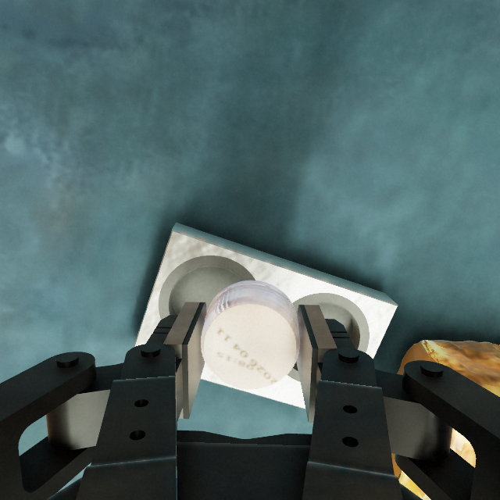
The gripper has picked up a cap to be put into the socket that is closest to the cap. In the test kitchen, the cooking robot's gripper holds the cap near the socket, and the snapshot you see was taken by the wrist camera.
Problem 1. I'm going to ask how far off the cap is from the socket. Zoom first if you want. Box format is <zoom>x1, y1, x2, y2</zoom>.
<zoom>110, 210, 390, 490</zoom>
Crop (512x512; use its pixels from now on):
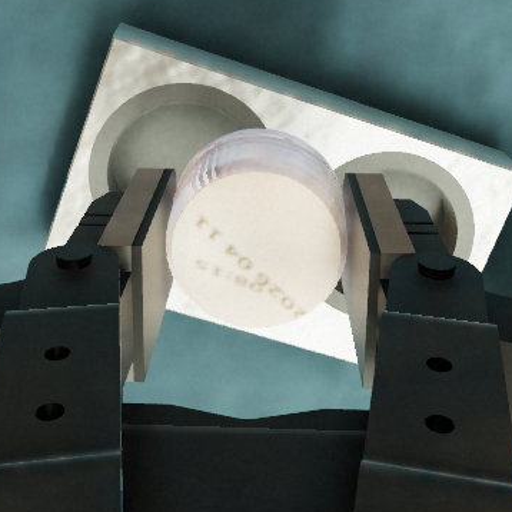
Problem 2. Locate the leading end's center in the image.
(258, 209)
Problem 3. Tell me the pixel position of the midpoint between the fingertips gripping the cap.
(258, 231)
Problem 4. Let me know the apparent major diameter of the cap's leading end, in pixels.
169 px
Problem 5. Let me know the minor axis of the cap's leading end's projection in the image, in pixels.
158 px
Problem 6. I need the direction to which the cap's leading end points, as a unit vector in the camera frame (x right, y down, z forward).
[0.02, -0.22, 0.98]
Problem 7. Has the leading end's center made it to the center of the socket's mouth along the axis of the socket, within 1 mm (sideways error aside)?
No
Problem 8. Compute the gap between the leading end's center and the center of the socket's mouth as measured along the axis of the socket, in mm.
22.4 mm
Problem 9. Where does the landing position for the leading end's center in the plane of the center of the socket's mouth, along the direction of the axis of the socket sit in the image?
(251, 168)
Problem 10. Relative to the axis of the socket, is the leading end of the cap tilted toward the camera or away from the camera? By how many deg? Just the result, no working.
Away, 1°
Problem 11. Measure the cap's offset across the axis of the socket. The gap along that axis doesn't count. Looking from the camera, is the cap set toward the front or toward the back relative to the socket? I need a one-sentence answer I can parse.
It is set toward the front.
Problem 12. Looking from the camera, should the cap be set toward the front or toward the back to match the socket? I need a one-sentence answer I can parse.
It should be set toward the back.
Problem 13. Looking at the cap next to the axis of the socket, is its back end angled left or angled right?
Left
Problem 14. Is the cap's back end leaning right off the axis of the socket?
No
